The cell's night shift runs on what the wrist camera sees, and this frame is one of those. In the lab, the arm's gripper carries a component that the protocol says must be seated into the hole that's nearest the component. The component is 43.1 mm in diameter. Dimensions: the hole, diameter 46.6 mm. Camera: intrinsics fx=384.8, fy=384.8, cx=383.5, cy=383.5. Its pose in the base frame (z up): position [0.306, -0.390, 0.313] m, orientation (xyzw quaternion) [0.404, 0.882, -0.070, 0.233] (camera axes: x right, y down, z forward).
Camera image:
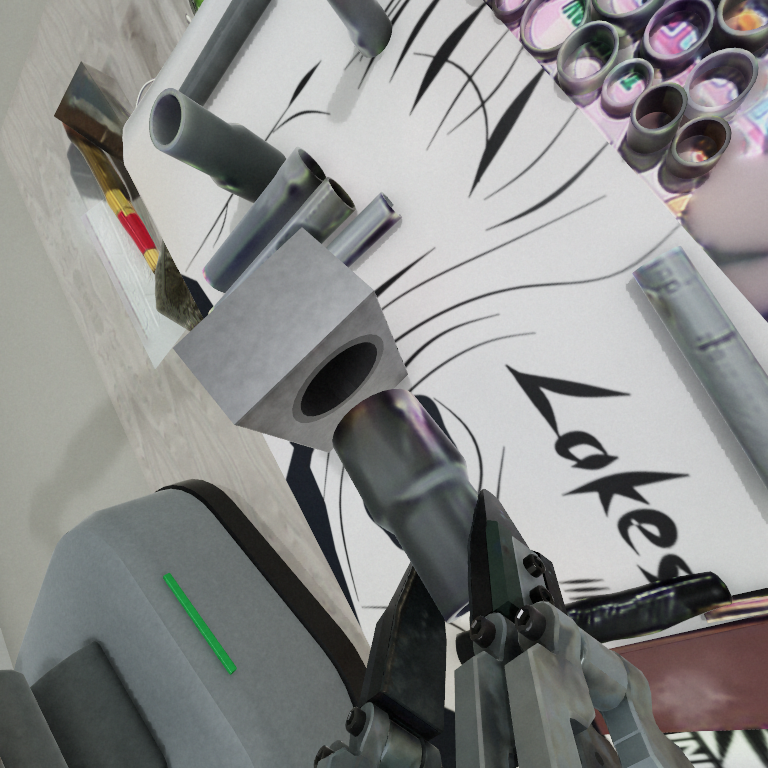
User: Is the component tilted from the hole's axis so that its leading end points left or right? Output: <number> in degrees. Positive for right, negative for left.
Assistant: 8
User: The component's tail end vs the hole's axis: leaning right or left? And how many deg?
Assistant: left, 8°
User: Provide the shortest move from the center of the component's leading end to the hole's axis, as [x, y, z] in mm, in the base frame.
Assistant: [-2.0, 0.0, -1.6]
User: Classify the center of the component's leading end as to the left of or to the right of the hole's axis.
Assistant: left
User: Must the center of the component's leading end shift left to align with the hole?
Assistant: no
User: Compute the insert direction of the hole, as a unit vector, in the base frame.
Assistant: [0.00, -1.00, 0.00]
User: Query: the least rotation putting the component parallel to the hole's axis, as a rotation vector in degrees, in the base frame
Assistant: [-19, 0, 0]
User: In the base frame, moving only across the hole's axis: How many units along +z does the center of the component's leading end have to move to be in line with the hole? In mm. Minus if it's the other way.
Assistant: -2
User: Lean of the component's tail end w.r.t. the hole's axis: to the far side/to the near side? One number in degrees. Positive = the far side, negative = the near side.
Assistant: -17
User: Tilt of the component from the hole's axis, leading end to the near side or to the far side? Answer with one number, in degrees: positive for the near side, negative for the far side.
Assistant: -17
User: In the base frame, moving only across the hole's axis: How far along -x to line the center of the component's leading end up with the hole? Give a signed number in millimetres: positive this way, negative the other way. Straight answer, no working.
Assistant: 2
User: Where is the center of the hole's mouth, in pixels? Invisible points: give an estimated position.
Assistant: (340, 380)
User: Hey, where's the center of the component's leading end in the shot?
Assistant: (376, 424)
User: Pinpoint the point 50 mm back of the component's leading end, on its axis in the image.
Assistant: (439, 519)
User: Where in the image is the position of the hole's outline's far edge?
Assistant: (352, 393)
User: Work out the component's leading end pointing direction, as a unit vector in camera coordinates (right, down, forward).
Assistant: [-0.49, -0.65, 0.58]
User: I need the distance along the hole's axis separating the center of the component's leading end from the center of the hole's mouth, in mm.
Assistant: 28 mm
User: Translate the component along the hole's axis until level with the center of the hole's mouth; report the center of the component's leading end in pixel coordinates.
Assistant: (336, 384)
